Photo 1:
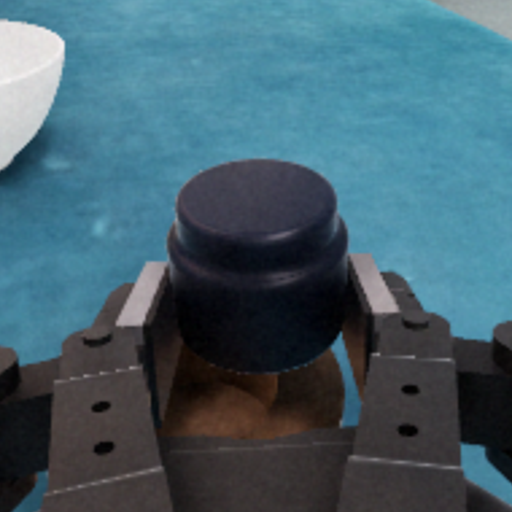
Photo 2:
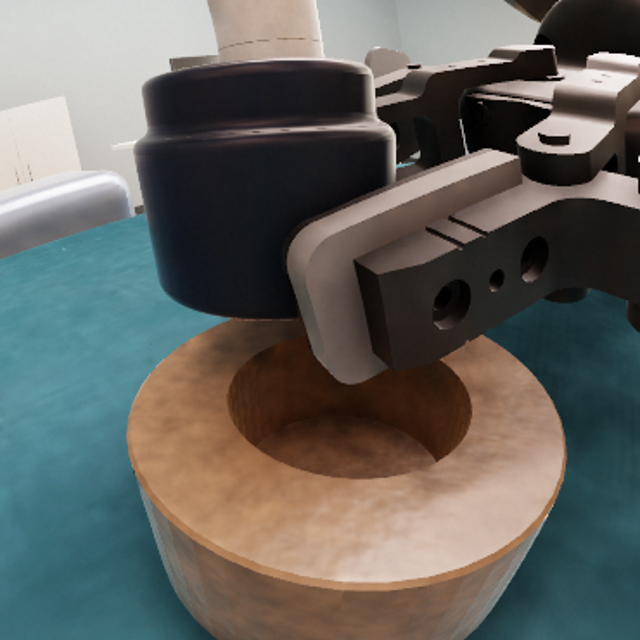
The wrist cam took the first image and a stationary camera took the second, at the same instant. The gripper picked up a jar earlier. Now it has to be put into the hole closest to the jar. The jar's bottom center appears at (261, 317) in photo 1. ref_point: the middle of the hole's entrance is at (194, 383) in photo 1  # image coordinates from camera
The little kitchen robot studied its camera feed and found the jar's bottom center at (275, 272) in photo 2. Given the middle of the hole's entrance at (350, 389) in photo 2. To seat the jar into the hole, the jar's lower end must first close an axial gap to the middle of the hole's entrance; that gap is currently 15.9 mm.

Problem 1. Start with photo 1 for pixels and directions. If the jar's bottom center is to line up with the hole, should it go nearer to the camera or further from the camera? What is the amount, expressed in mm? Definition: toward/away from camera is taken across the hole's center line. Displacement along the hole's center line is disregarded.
nearer, 4.3 mm
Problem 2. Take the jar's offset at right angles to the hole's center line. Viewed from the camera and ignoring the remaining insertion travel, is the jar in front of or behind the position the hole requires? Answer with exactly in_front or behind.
behind
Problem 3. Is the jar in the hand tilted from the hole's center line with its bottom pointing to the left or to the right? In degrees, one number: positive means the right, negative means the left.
1
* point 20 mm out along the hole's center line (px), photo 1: (188, 320)
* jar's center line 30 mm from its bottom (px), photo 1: (257, 211)
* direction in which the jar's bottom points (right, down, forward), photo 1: [0.00, 0.85, 0.53]
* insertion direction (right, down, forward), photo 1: [-0.02, 0.85, 0.52]
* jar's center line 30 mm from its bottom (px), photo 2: (258, 97)
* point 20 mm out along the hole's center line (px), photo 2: (353, 274)
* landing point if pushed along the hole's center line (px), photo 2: (280, 352)
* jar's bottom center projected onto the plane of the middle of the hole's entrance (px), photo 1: (261, 365)
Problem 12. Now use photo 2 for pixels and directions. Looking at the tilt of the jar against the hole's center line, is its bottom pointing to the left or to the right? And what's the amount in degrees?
left, 1 degree
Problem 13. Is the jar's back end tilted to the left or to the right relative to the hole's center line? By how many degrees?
right, 1 degree
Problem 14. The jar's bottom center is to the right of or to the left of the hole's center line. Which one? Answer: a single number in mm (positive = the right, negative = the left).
-12.4
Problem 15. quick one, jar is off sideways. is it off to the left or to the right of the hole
to the left
